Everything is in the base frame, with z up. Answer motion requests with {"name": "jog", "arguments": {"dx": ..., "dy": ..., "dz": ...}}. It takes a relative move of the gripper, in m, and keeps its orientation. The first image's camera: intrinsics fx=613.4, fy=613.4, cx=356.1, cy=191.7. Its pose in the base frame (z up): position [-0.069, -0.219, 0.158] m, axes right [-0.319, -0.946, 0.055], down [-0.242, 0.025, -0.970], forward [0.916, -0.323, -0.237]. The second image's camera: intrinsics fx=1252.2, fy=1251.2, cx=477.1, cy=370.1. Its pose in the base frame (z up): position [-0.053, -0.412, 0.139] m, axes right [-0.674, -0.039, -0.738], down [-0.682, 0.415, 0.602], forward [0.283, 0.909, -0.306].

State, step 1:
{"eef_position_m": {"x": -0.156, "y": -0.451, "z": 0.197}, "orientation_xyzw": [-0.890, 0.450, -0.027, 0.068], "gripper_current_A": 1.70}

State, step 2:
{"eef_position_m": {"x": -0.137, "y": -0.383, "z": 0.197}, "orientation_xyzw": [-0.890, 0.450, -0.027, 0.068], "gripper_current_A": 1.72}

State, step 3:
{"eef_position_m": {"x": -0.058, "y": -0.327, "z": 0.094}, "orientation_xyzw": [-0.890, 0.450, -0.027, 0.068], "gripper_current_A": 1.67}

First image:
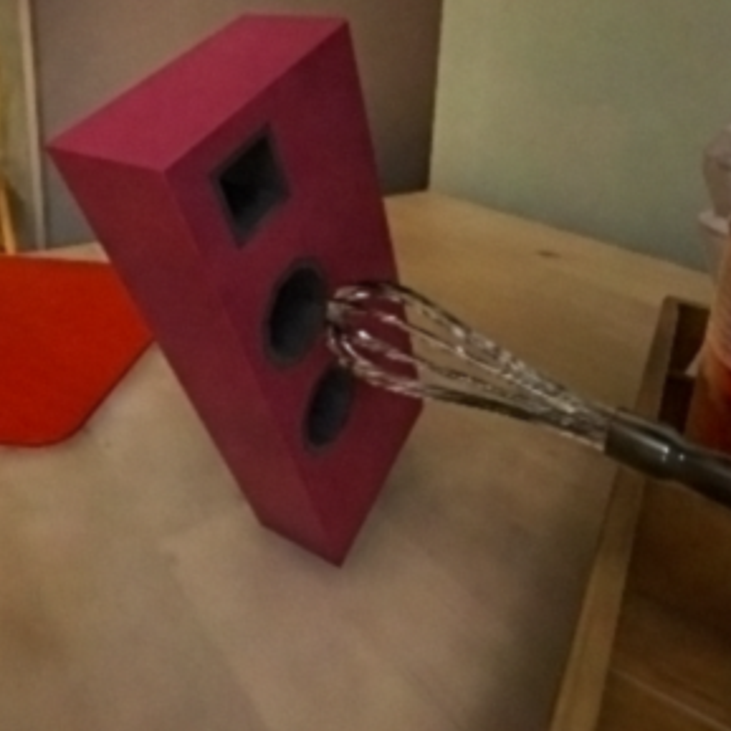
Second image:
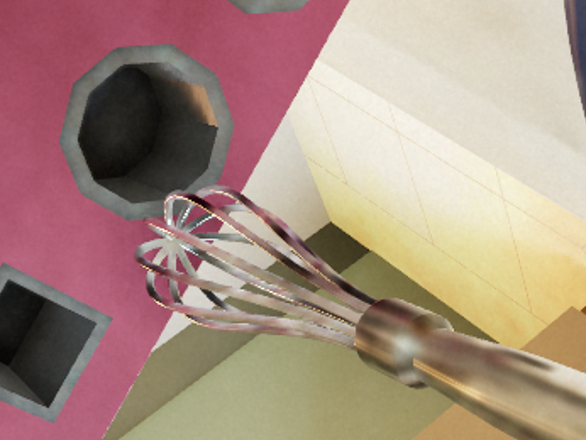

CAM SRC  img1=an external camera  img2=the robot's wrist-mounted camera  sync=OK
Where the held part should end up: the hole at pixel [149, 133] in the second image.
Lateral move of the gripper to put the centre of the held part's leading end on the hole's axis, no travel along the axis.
{"name": "jog", "arguments": {"dx": 0.007, "dy": -0.008, "dz": -0.009}}
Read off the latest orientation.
[-0.890, 0.450, -0.027, 0.068]
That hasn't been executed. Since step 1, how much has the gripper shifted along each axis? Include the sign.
{"x": 0.098, "y": 0.124, "z": -0.103}
